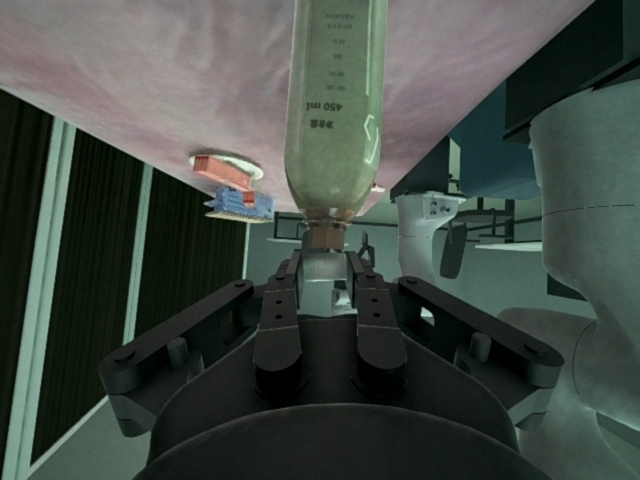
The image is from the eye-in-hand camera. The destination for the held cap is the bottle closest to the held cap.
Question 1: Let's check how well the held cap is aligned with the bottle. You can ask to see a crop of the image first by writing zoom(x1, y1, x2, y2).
zoom(270, 220, 370, 320)
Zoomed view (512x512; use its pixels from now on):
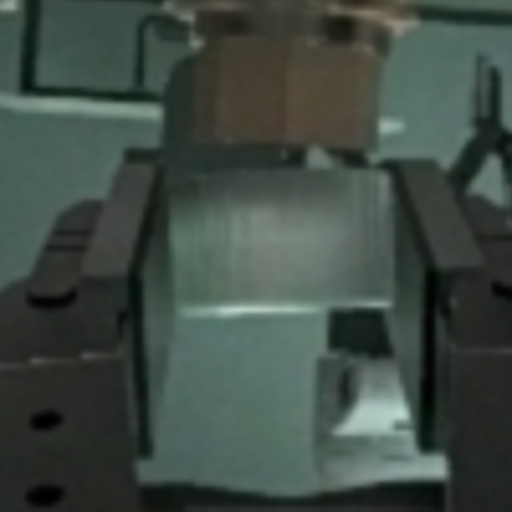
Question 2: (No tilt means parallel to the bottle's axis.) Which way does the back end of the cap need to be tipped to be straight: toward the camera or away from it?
The back end needs to be tipped away from the camera.
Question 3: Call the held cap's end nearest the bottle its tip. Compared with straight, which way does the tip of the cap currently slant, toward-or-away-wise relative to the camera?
Away from the camera
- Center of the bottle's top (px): [284, 146]
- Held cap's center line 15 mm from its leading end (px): [285, 299]
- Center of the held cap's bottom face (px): [279, 181]
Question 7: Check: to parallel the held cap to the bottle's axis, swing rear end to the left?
Yes
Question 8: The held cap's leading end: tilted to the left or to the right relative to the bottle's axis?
Left
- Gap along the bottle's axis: 4.4 mm
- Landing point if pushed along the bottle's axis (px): [282, 147]
